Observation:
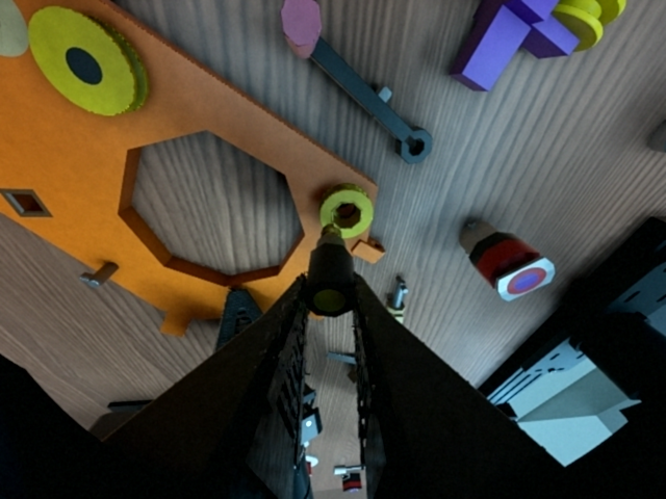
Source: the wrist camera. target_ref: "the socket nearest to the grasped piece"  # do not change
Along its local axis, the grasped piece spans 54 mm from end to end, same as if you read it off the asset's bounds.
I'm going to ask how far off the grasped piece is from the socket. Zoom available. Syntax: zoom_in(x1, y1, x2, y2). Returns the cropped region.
zoom_in(270, 170, 380, 280)
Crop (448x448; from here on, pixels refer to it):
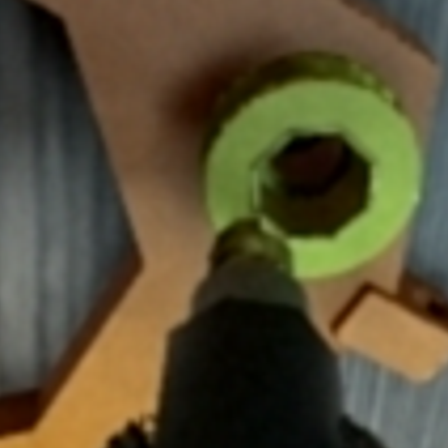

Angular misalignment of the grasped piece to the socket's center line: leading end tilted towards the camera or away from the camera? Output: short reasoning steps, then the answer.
If it were straight, the grasped piece would be seen about 32° from end-on
It's seen about 31° from end-on
Its back end leans 32 - 31 = 1° towards the camera, so its leading end points away from the camera
Final answer: away

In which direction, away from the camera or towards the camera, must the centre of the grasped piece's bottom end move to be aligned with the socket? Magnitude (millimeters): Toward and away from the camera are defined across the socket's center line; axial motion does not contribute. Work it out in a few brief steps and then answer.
Leading end at [251, 249], socket at [313, 187]
Gap along the axis ≈ 12.4 mm
Pushed straight in, it lands at [244, 206]
Its miss has a component of 2.6 px away from the camera
Scale that way ≈ 5.72 px/mm
Offset = 2.6 / 5.72 = 0.5 mm
Final answer: 0.5 mm towards

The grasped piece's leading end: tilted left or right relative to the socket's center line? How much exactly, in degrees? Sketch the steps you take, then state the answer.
Leading end at [251, 249]
30 mm back along its center line: [248, 381]
If it were straight, that would be at [274, 383]
The difference has a component of 24.4 px left
At about 8.43 px/mm, that's 24.4 / 8.43 = 2.9 mm
Its back end leans asin(2.9 / 30) = 6° that way, so its leading end points right
Final answer: 6° right

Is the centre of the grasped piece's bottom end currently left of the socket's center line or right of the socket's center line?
left

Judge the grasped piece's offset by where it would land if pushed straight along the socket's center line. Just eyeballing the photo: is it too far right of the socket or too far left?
It's too far left.

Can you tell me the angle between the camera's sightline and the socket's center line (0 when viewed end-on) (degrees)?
29

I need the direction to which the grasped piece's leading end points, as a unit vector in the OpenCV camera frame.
[0.01, -0.58, 0.81]
